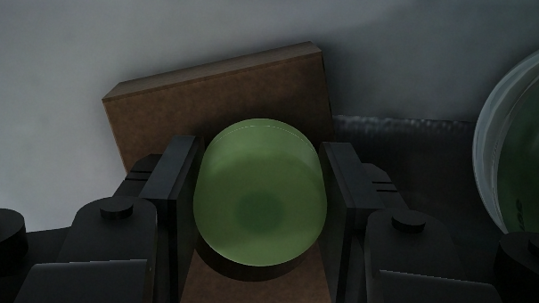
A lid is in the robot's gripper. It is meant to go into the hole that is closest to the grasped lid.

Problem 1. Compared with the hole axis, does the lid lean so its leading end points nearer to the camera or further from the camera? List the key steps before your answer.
Leading end at (260, 175)
10 mm back along its center line: (260, 195)
If it were straight, that would be at (262, 192)
The difference has a component of 2.4 px further from the camera
At about 4.06 px/mm, that's 2.4 / 4.06 = 0.6 mm
Its rear end leans asin(0.6 / 10) = 3° that way, so its leading end points nearer to the camera
Final answer: Nearer

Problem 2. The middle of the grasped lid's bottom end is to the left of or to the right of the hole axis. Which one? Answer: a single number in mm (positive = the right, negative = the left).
2.9

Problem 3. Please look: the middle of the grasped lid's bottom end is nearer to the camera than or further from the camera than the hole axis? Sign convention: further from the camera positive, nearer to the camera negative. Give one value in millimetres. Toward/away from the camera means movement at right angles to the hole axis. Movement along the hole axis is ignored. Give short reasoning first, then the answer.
Leading end at (260, 175), hole at (254, 227)
Gap along the axis ≈ 5.6 mm
Pushed straight in, it lands at (259, 166)
Its miss has a component of 60.1 px nearer to the camera
Scale that way ≈ 3.48 px/mm
Offset = 60.1 / 3.48 = 17.3 mm
Final answer: -17.3

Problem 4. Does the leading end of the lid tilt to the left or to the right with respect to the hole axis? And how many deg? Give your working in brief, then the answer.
Leading end at (260, 175)
10 mm back along its center line: (260, 195)
If it were straight, that would be at (262, 192)
The difference has a component of 3.0 px to the left
At about 4.47 px/mm, that's 3.0 / 4.47 = 0.7 mm
Its rear end leans asin(0.7 / 10) = 4° that way, so its leading end points to the right
Final answer: 4° right

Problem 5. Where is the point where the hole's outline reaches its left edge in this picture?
(190, 234)

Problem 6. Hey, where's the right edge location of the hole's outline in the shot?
(318, 220)

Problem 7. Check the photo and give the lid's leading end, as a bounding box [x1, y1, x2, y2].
[201, 118, 320, 226]

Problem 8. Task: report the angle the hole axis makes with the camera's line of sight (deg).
29

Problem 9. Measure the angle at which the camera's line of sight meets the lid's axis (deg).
26

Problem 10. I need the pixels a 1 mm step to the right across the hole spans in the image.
3.8
